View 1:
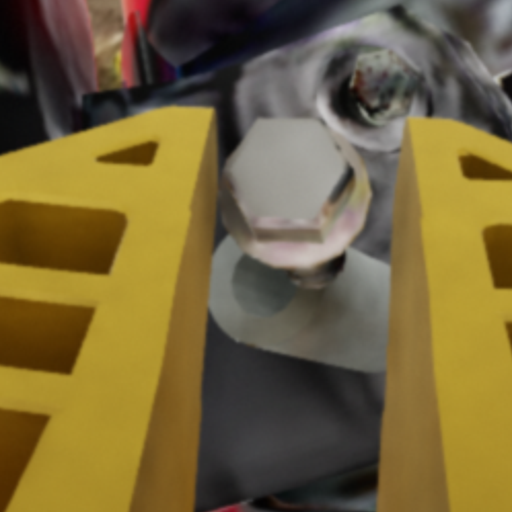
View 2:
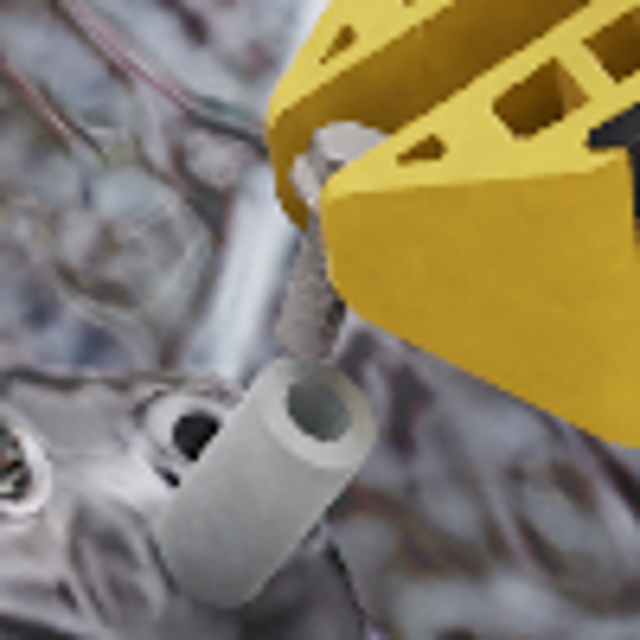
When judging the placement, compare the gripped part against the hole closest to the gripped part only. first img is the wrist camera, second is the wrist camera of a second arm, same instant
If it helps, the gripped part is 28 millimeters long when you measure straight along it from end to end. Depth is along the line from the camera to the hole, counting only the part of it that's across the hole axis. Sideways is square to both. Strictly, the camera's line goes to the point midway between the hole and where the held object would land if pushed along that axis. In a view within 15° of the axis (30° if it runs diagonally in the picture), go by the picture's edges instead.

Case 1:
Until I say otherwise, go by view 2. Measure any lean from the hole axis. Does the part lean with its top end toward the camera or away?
away
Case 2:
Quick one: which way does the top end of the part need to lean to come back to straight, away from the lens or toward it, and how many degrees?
Toward the lens, 14.3°
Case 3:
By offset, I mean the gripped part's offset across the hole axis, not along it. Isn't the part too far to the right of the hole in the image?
No
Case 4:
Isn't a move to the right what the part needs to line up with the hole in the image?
Yes
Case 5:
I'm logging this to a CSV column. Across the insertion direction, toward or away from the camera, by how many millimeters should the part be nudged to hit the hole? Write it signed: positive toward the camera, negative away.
4
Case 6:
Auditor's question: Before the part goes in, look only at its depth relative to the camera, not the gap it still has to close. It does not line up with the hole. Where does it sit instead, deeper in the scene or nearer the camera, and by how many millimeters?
Deeper in the scene, 4 mm
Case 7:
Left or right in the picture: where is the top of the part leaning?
Left
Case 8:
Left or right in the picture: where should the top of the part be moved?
Right
